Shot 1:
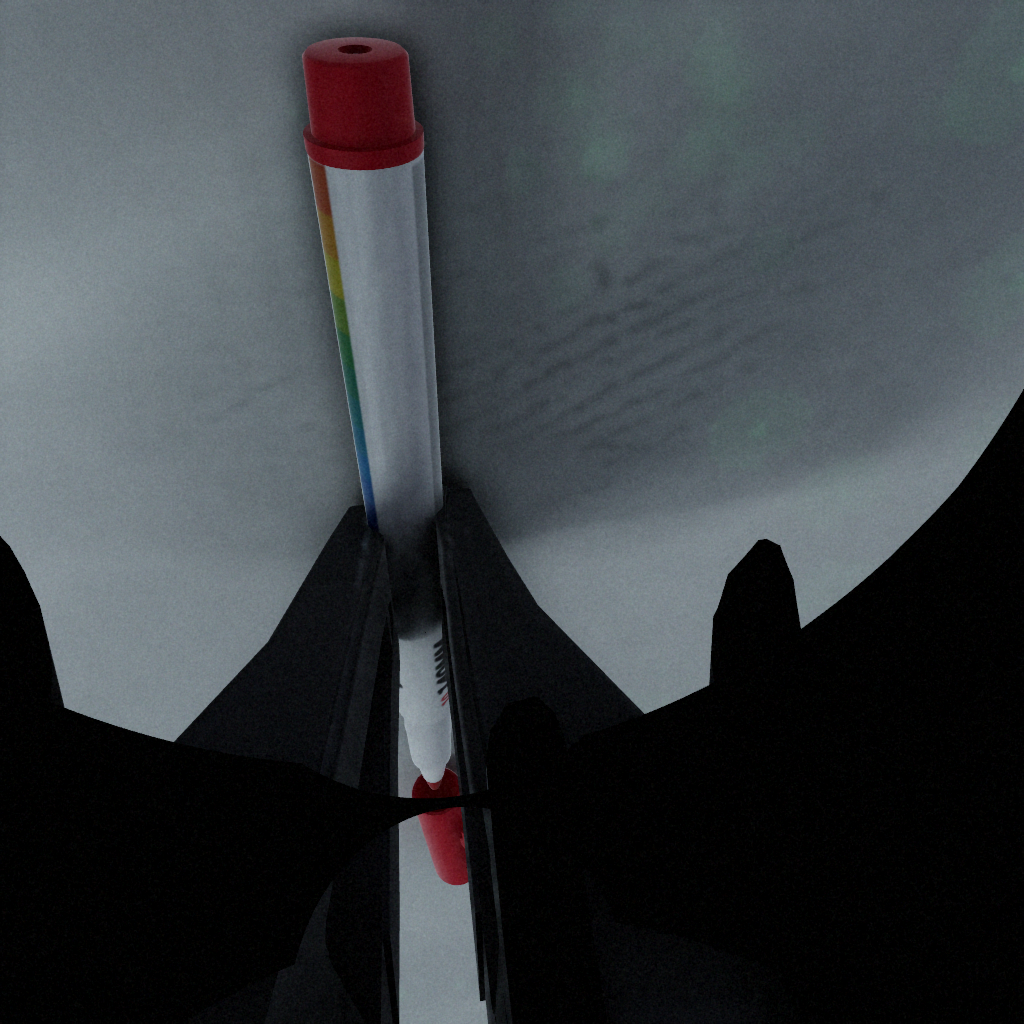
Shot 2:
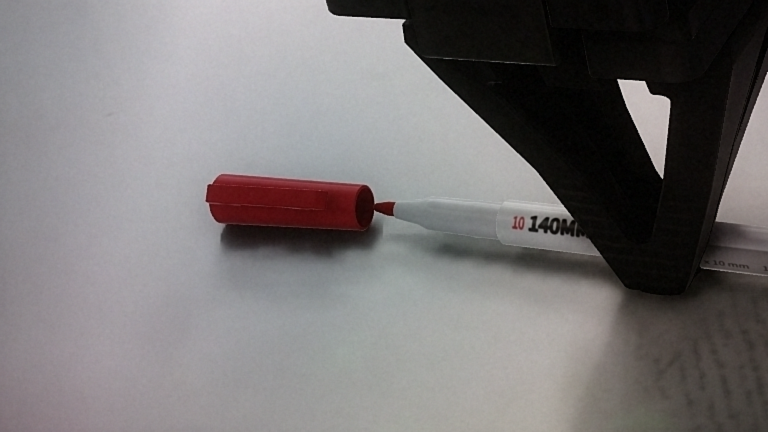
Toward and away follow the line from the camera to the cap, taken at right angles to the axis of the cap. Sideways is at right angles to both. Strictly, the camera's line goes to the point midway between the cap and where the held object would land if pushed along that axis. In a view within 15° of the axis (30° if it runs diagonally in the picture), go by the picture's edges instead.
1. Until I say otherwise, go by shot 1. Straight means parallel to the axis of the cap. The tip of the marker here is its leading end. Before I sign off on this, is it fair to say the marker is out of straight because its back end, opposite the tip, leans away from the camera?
No

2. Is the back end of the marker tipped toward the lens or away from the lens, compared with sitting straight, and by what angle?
Toward the lens, 2.4°

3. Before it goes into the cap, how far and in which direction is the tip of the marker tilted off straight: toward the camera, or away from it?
2.4° away from the camera

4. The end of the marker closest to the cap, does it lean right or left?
It leans left.
